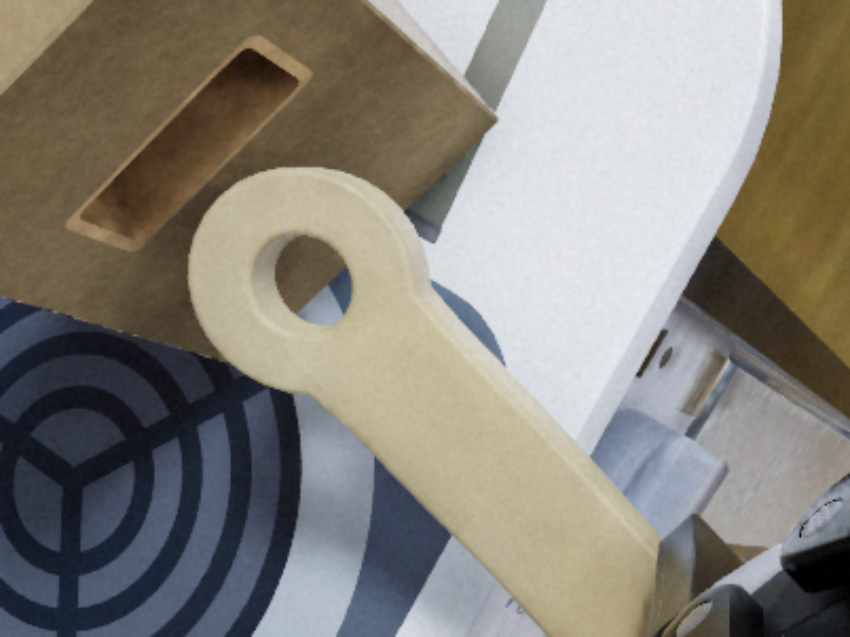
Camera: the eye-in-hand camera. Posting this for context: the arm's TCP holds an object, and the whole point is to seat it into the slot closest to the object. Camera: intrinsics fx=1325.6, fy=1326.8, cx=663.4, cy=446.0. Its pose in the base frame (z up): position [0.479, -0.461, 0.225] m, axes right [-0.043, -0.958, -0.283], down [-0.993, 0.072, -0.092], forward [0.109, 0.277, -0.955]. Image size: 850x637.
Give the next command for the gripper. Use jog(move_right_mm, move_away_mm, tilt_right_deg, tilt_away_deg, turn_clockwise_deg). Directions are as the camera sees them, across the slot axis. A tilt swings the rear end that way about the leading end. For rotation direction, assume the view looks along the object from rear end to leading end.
jog(-0.1, -1.5, -7, -21, 1)
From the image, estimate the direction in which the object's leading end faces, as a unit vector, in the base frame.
[0.73, 0.56, 0.38]
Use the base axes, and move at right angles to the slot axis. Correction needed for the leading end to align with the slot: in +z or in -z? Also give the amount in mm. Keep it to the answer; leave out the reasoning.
+z, 1.5 mm
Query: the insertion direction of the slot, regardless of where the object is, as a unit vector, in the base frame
[0.79, 0.61, 0.00]
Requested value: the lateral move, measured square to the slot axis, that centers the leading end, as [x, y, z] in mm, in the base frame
[0.2, -0.3, 1.5]
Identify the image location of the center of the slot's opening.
(191, 148)
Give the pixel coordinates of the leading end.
(229, 197)
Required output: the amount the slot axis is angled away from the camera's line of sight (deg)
54°
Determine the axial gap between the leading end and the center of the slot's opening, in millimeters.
8.1 mm
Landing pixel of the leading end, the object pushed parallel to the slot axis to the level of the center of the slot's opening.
(196, 154)
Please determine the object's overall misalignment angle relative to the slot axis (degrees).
22°
